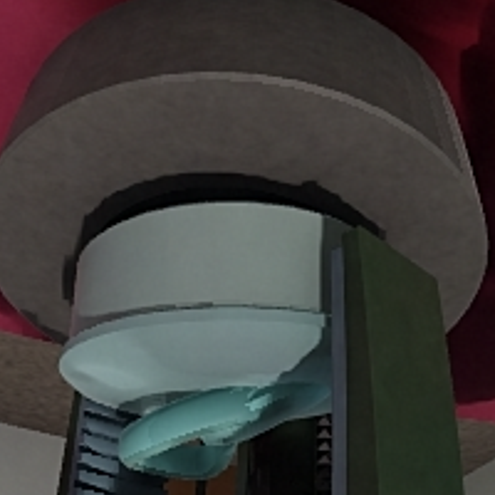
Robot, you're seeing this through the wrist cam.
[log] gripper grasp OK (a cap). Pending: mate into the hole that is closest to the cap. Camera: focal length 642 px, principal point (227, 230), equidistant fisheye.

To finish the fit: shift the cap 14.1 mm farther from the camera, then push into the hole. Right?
No. Swing the cap's tail end 4° left and 11° closer to the camera, pivoting on its leading end. Then make that move, and slide it straight in.

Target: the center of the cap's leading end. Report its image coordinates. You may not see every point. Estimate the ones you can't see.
(231, 278)

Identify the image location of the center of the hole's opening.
(228, 286)

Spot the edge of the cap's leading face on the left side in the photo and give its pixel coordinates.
(79, 275)

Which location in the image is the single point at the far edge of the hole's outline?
(223, 355)

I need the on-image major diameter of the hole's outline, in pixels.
284 px

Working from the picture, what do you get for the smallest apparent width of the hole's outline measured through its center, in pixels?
167 px

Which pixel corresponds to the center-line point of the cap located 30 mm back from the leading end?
(231, 420)

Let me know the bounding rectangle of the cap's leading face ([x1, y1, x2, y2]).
[77, 197, 384, 331]

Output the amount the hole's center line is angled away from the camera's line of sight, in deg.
55°

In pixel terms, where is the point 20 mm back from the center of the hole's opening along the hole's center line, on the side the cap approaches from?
(222, 361)

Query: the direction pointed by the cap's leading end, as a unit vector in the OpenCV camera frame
[0.00, -0.87, 0.48]

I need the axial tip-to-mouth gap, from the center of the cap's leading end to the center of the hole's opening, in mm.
7.9 mm

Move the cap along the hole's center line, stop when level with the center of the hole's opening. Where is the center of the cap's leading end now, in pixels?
(233, 249)
